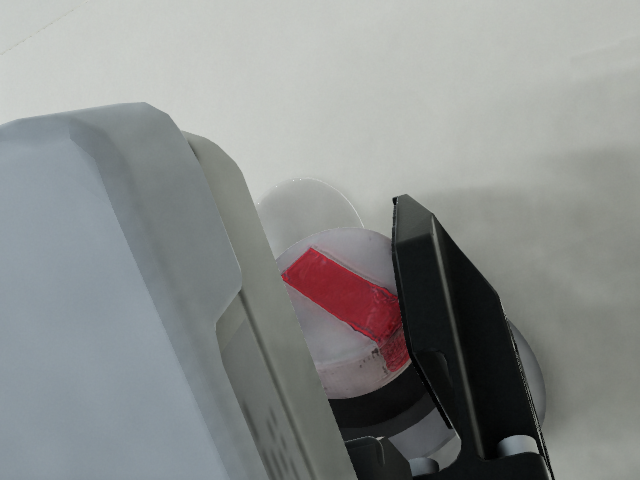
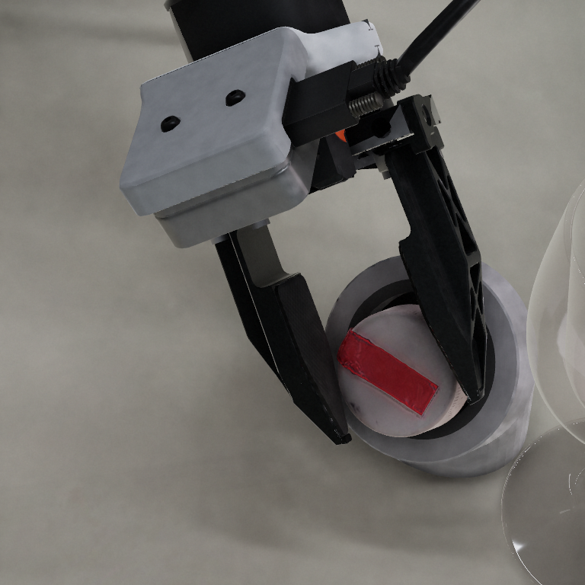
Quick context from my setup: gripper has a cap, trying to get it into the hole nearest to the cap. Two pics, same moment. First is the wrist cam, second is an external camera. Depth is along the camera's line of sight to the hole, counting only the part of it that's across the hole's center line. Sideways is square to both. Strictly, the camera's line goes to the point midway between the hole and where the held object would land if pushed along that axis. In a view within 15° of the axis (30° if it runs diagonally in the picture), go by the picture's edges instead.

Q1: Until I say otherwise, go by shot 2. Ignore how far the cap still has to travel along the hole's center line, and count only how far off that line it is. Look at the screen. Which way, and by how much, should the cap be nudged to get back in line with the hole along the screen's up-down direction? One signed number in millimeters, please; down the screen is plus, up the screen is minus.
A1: -2.0 mm
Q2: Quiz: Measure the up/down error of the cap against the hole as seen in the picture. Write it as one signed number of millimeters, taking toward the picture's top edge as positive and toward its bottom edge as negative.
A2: -2.0 mm
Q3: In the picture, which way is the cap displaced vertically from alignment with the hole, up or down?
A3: Down
